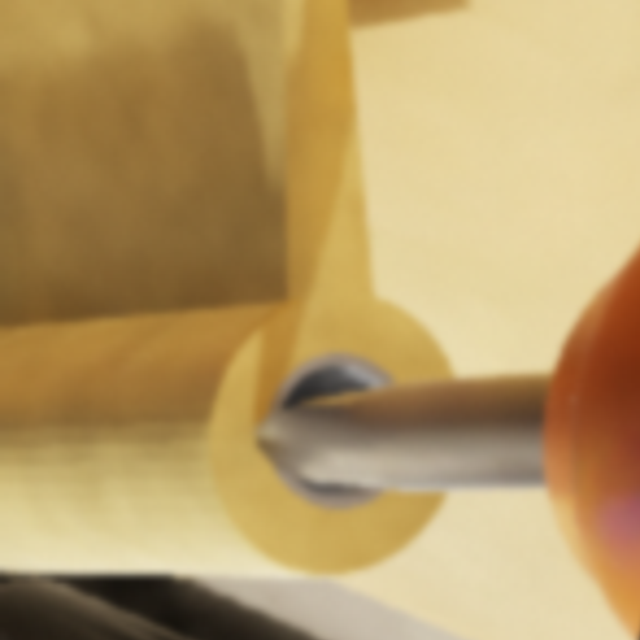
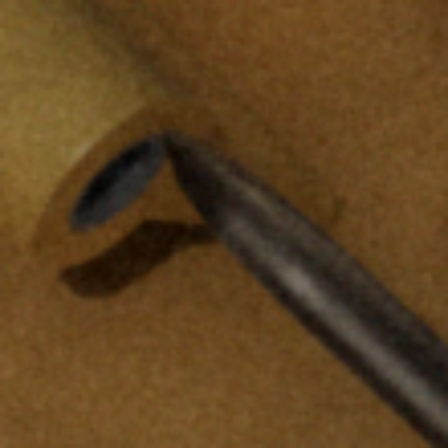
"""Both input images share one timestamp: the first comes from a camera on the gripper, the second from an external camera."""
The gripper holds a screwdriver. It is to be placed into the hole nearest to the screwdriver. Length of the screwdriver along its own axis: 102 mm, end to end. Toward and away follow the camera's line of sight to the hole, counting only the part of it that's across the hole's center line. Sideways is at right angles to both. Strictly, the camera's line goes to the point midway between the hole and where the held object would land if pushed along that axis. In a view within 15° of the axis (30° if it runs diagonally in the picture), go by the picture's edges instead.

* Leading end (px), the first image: [261, 436]
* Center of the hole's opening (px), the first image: [340, 432]
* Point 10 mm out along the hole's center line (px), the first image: [437, 429]
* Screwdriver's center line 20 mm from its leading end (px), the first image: [461, 435]
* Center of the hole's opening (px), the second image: [118, 183]
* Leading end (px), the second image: [166, 132]
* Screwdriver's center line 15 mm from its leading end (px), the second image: [310, 276]
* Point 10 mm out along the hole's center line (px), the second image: [214, 279]
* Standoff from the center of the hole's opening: 0.3 mm
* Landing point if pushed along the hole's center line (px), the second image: [163, 130]
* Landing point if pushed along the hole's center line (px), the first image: [258, 436]
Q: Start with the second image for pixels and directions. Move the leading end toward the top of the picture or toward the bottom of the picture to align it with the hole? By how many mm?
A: 4.8 mm down
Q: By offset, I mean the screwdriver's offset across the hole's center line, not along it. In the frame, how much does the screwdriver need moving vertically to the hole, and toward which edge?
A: 4.8 mm, toward the bottom edge
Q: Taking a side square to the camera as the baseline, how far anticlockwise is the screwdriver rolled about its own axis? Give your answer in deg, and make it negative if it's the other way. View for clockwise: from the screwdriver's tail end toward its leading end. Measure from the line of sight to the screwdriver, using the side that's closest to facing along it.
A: 16
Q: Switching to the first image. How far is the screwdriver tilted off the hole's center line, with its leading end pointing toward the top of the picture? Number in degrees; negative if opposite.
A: 1
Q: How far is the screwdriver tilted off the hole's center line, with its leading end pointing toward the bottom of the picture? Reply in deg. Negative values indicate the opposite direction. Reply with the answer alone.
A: -1
